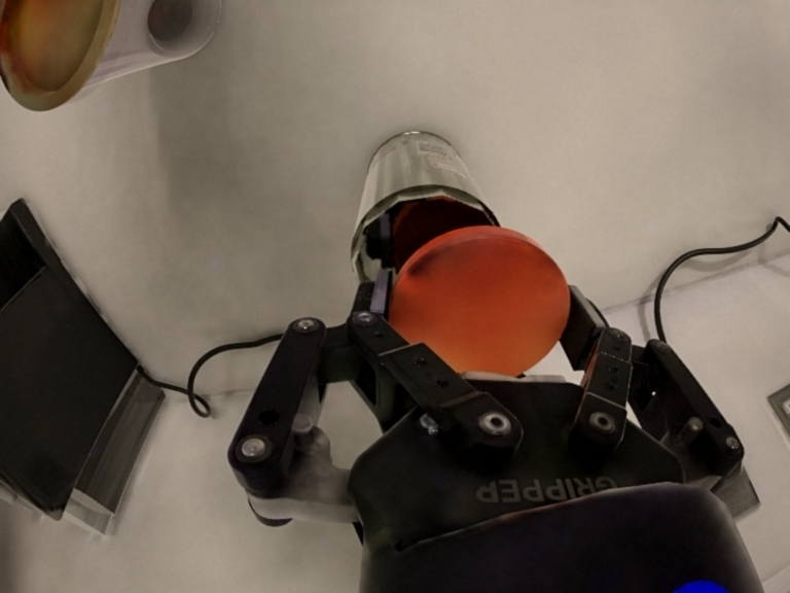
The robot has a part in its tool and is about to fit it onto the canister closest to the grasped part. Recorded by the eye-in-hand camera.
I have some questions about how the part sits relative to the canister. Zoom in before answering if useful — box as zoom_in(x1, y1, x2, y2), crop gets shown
zoom_in(230, 100, 580, 450)
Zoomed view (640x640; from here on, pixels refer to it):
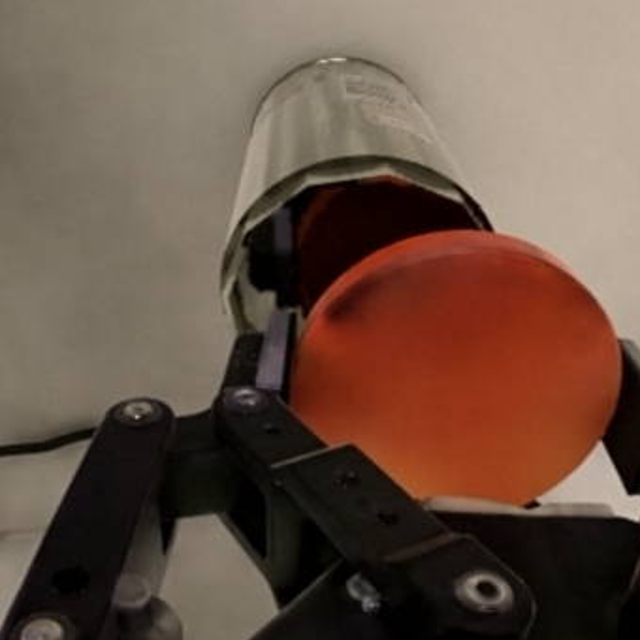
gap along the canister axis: 0.016 m
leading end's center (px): (453, 381)
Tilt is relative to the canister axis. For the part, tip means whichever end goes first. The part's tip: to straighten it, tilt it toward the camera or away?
Toward, by 4°.
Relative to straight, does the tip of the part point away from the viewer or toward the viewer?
away
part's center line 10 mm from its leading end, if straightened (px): (461, 409)
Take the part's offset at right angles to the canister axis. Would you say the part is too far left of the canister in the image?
No
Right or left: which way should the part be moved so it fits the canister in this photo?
left
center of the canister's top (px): (366, 309)
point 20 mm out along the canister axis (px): (373, 358)
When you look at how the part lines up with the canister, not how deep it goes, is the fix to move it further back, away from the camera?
No
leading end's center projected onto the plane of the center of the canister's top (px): (442, 341)
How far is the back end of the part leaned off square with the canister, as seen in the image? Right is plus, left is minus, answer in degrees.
-2°
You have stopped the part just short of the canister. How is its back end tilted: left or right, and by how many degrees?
Left, 2°
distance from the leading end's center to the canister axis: 0.022 m
